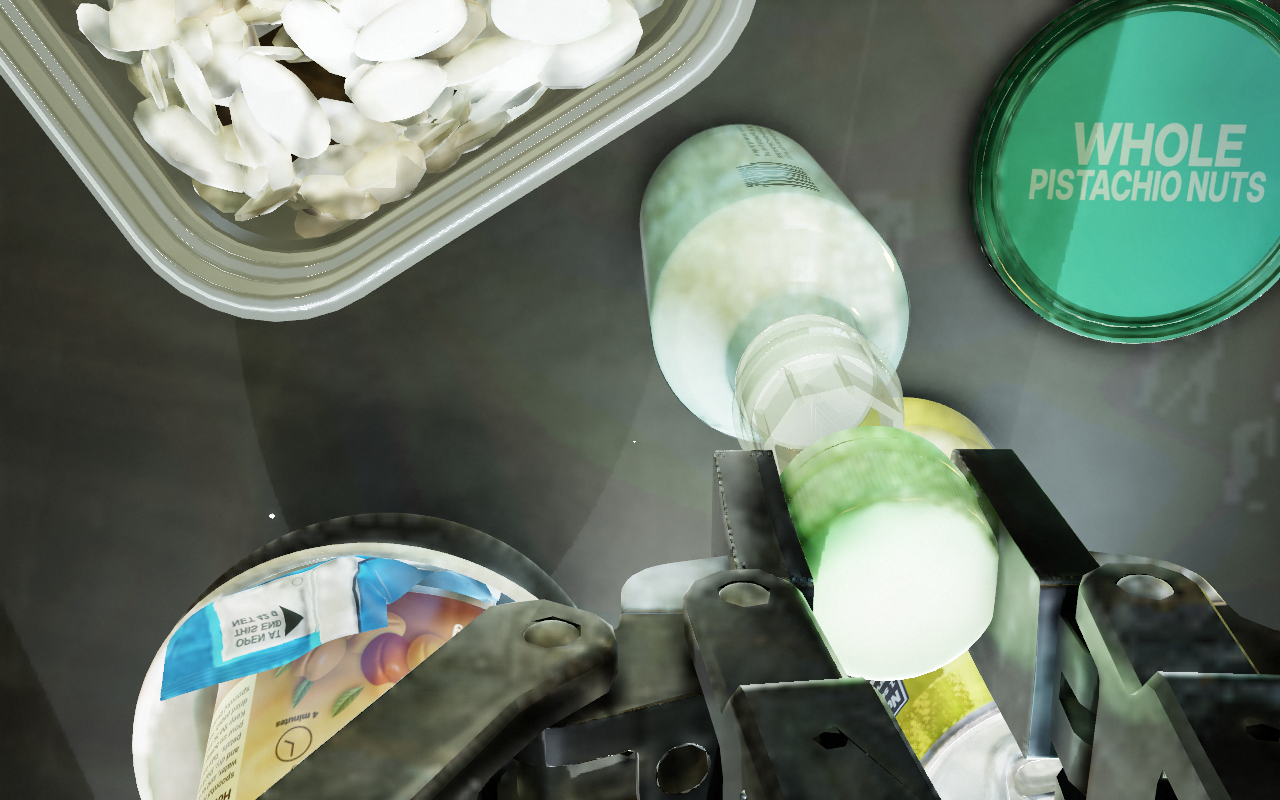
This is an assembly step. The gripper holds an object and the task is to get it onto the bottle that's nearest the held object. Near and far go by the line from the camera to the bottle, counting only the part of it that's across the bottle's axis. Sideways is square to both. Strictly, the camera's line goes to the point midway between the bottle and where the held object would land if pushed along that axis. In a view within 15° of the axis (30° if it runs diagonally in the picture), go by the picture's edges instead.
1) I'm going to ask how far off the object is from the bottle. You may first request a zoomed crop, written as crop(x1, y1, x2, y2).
crop(730, 290, 1120, 680)
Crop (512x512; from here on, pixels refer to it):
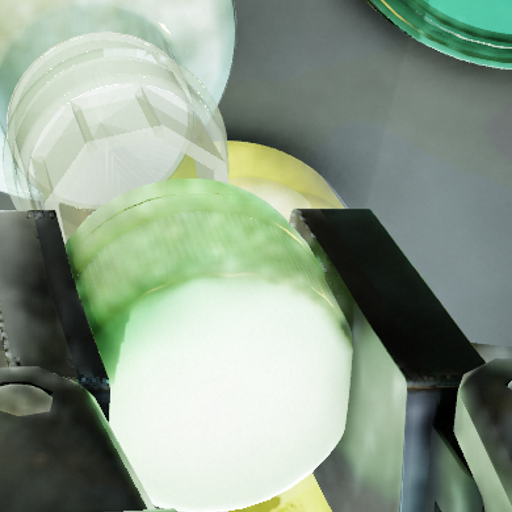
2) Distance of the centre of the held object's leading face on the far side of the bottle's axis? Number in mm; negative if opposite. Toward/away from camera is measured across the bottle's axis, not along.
-0.1
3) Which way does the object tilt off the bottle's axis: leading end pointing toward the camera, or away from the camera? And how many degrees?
4 degrees toward
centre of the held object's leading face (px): (178, 297)
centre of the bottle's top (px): (141, 217)
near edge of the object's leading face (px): (130, 188)
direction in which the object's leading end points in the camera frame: [-0.04, -0.40, 0.91]
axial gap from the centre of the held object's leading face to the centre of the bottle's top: 20.7 mm
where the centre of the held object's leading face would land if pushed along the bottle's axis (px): (142, 215)
